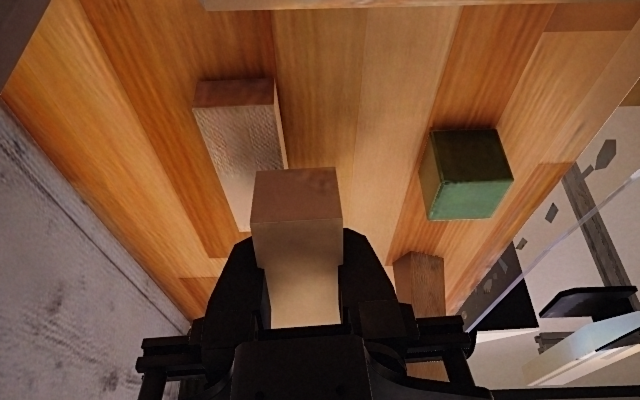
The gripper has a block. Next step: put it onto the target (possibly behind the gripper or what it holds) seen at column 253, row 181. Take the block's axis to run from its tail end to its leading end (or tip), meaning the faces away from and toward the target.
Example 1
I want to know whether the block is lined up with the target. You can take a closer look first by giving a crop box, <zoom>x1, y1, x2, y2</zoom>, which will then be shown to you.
<zoom>160, 0, 460, 300</zoom>
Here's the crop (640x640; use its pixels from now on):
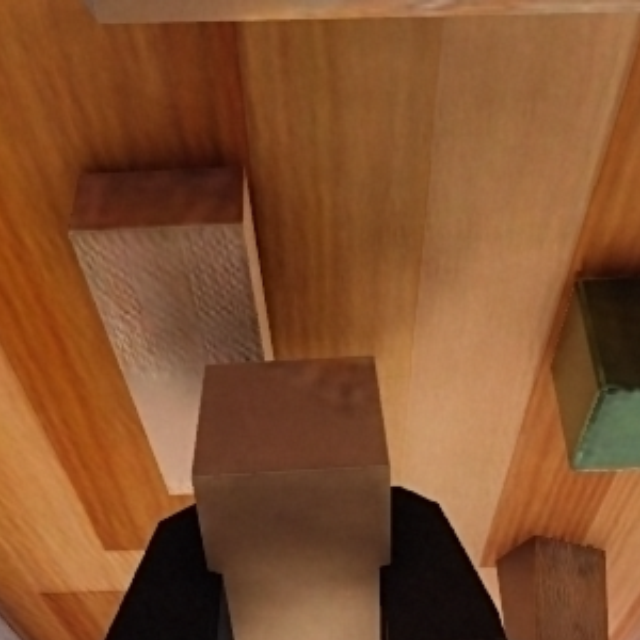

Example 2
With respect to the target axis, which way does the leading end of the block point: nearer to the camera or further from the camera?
further

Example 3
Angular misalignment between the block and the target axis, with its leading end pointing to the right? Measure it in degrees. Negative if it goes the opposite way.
1

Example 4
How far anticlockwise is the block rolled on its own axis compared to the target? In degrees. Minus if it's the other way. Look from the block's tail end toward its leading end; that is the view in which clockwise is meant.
0

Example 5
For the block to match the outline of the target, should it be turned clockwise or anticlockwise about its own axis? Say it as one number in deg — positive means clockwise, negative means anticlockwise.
0

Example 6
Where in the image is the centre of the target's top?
(199, 387)

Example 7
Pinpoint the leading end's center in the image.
(300, 490)

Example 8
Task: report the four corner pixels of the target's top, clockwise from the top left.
(65, 231), (245, 223), (288, 492), (168, 496)

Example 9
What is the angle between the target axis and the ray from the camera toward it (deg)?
55°

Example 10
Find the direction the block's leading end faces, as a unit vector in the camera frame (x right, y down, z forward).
[-0.05, -0.62, 0.78]

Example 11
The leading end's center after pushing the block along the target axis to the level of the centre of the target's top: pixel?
(300, 386)

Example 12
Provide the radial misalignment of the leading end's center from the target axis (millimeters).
21 mm
